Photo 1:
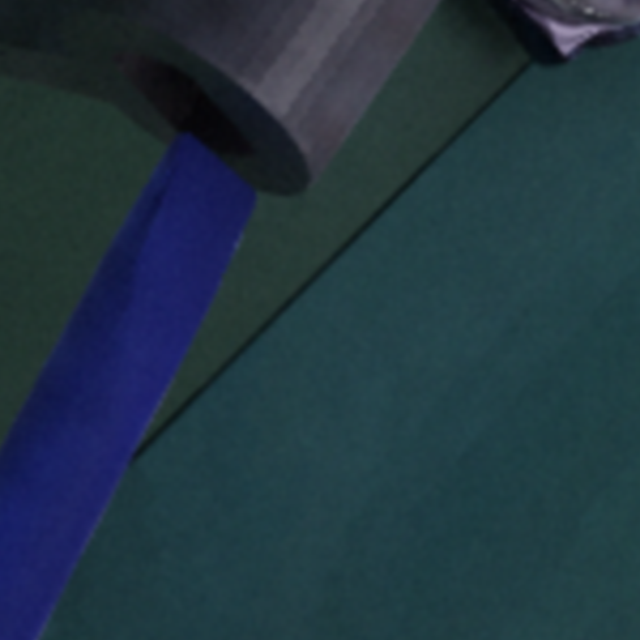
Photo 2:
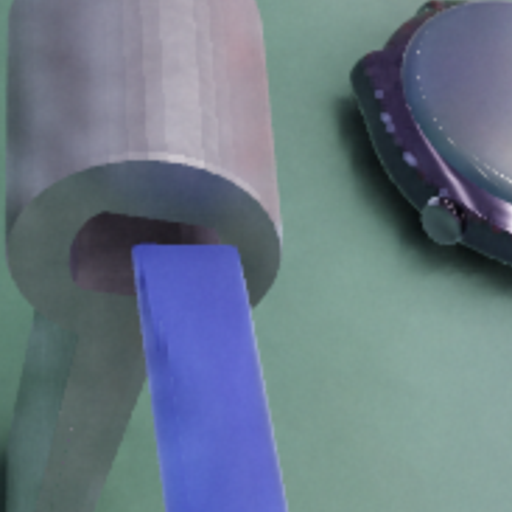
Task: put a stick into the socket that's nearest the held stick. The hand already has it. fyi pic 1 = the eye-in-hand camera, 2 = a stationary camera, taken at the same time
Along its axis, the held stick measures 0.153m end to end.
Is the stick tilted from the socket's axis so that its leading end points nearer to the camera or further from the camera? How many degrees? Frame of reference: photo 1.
Further, 6 degrees
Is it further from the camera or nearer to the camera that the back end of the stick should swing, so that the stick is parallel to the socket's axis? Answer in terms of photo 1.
Further
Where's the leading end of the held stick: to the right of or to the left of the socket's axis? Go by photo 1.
Right
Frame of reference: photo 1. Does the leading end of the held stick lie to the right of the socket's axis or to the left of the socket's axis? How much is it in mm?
Right, 5 mm
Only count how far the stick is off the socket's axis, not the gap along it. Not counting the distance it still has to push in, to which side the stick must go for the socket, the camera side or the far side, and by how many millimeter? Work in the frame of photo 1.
To the far side, 3 mm.
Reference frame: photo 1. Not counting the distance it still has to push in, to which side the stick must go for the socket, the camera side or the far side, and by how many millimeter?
To the far side, 3 mm.
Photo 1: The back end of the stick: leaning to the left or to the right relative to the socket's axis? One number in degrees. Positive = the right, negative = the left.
6
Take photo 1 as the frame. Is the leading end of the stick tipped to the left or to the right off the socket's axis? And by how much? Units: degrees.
Left, 6 degrees
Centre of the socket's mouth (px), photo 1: [183, 104]
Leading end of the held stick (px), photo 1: [220, 161]
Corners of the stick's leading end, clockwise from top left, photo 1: [176, 128], [187, 127], [262, 194], [251, 194]
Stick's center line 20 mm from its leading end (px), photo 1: [95, 397]
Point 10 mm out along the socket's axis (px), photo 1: [107, 211]
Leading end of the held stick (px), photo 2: [184, 247]
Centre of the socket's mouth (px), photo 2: [145, 258]
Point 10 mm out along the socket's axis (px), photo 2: [149, 356]
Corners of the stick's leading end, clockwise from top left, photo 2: [131, 240], [237, 241], [236, 254], [130, 253]
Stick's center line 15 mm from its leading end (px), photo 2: [206, 382]
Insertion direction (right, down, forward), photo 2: [-0.10, -0.85, 0.52]
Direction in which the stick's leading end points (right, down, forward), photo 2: [-0.17, -0.77, 0.62]
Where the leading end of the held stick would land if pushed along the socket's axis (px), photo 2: [182, 220]
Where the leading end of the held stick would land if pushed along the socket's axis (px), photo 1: [241, 130]
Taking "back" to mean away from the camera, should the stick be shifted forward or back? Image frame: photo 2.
back
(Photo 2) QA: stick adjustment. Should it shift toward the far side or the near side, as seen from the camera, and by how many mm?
Far side, 4 mm
